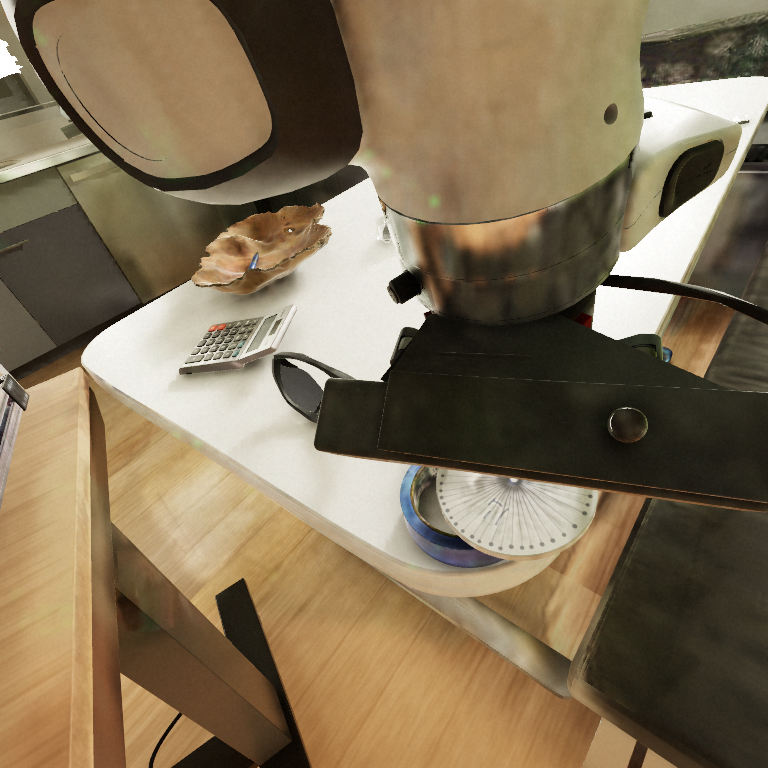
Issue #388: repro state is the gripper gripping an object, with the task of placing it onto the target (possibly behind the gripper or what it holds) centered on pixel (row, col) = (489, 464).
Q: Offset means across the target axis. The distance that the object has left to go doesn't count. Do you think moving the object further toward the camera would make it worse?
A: Yes
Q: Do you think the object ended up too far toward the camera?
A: Yes
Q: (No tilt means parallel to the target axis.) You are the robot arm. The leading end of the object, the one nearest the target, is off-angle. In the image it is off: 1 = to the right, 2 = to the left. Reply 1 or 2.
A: 1
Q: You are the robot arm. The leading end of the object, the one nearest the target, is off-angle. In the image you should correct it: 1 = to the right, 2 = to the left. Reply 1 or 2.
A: 2
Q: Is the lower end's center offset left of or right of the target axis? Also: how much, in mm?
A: right, 33.5 mm
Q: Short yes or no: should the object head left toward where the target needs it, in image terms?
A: Yes
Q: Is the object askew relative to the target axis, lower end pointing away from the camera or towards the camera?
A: away
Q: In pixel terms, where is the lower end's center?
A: (513, 486)
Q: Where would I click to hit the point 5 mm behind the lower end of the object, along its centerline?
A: (512, 482)
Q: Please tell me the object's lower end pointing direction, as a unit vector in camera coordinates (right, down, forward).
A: [0.24, 0.70, 0.68]
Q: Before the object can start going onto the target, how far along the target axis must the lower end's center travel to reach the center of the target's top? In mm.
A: 13.3 mm
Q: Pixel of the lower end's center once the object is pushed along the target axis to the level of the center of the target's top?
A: (513, 497)
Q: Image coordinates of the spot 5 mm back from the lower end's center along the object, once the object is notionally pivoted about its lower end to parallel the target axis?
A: (512, 481)
